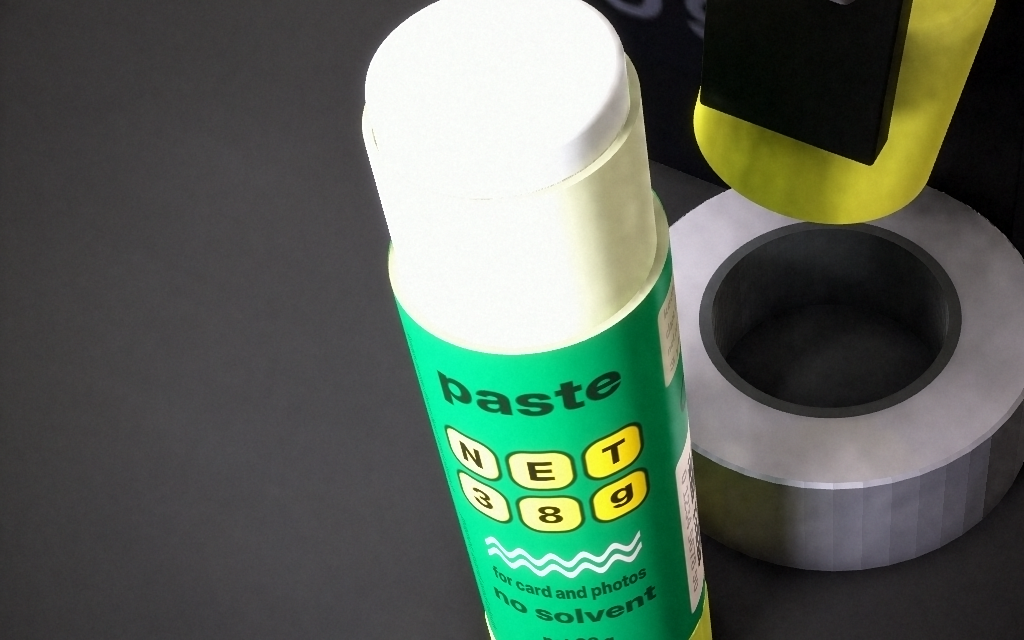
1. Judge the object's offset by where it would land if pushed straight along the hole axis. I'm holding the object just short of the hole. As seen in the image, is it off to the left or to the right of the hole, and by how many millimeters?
To the left, 1.9 mm
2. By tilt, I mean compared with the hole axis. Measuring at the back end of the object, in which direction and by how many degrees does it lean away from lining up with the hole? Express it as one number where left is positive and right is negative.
-13.4°
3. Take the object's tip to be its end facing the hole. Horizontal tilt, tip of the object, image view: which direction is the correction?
Right
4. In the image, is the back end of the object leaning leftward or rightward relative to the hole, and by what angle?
Rightward, 13.4°
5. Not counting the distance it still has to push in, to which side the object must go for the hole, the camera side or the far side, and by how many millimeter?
To the far side, 2.3 mm.
